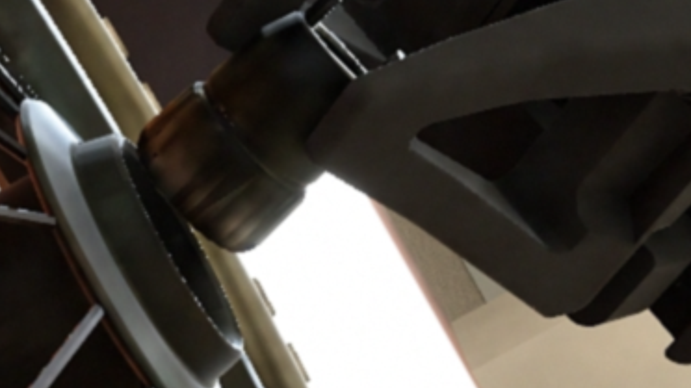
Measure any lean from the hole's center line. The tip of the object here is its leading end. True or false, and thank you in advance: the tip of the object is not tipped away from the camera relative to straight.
False

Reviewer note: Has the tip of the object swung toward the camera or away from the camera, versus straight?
The tip has swung 8° away from the camera.

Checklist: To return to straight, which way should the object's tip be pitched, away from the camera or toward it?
The tip should be pitched 8° toward the camera.

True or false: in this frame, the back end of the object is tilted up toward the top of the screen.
True

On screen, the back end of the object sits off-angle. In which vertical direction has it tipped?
Up

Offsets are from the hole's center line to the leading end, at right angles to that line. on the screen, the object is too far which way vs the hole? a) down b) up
b

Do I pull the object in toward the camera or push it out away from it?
Push it out away from the camera, 5.8 mm.

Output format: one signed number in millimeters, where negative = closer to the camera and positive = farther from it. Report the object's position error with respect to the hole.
-5.8

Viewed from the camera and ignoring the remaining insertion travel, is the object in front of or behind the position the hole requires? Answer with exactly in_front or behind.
in_front
